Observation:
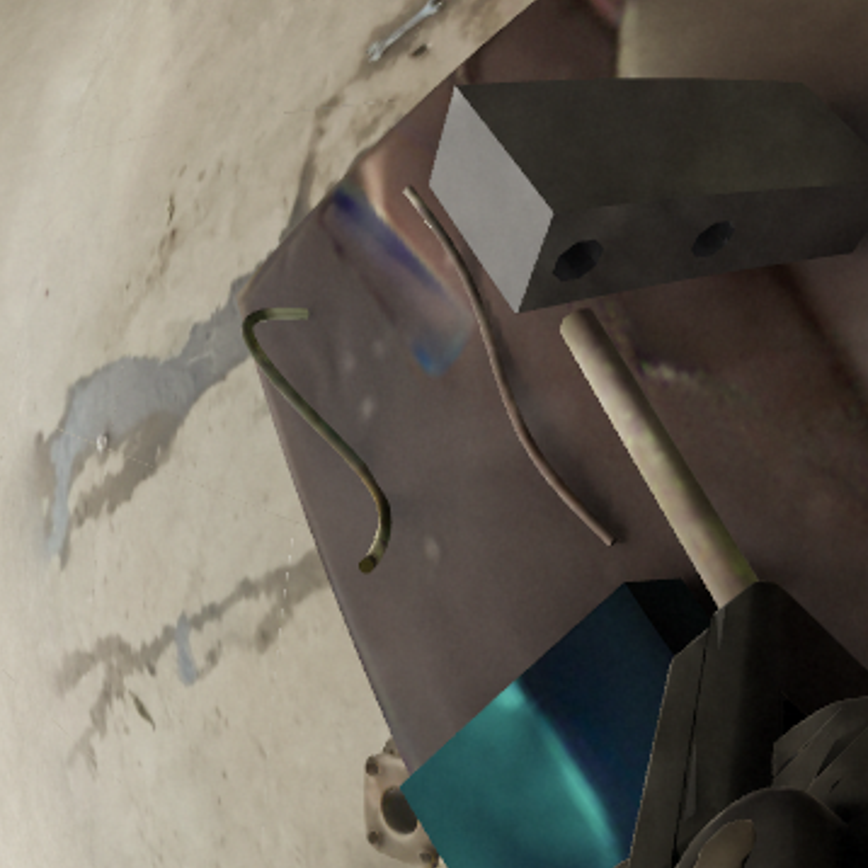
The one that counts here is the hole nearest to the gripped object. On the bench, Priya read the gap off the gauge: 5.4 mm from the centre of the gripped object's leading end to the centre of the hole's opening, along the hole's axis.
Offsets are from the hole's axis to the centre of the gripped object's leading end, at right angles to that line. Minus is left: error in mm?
-5.0 mm

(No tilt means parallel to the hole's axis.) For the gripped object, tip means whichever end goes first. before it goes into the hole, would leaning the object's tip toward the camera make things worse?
no

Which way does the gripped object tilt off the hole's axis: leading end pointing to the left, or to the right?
Right

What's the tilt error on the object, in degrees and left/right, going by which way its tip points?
3° right

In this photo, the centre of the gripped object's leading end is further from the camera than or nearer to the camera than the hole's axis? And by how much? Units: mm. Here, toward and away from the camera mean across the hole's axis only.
Further, 4.5 mm

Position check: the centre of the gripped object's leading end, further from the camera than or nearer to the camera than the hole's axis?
Further
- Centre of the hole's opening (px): (578, 260)
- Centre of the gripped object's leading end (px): (578, 323)
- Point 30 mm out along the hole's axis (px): (700, 425)
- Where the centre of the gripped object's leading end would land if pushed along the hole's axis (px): (559, 296)
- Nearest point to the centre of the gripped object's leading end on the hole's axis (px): (598, 287)
